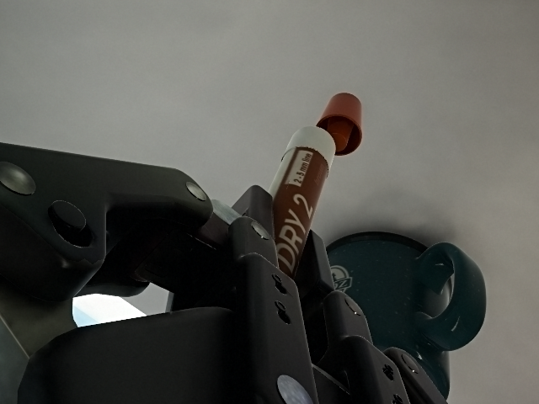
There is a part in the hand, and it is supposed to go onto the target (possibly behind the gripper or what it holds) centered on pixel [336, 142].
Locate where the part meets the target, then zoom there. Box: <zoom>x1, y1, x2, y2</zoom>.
<zoom>260, 70, 380, 190</zoom>
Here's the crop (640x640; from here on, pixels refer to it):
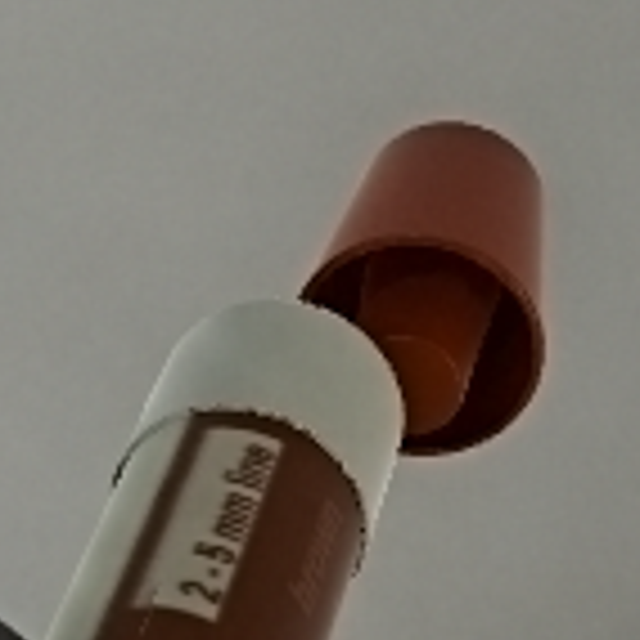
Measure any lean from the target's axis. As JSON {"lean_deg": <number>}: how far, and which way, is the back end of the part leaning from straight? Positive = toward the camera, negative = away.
{"lean_deg": 2}
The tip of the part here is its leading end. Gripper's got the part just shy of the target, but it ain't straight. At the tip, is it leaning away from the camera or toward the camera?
Away
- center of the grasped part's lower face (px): (282, 403)
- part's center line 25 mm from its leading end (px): (214, 585)
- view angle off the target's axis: 32 degrees
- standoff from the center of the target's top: 4.1 mm
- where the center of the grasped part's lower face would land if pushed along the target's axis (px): (291, 374)
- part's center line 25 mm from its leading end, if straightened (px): (222, 601)
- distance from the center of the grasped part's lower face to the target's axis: 8.3 mm
